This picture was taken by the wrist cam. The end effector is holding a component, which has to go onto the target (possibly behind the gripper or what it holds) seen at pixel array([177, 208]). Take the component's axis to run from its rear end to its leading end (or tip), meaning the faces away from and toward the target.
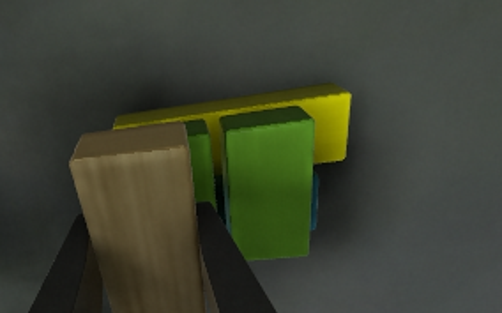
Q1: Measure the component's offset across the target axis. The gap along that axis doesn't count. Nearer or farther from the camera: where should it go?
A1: farther
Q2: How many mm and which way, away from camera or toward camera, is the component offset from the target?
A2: 14.5 mm toward the camera.
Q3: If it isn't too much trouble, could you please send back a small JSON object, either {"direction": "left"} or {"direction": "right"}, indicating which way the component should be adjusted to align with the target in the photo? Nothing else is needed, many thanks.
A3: {"direction": "right"}
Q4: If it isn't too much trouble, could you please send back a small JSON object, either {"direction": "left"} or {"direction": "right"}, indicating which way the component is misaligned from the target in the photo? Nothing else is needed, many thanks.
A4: {"direction": "left"}
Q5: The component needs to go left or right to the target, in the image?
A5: Right
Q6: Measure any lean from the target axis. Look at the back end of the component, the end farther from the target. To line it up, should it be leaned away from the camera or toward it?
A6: Toward it
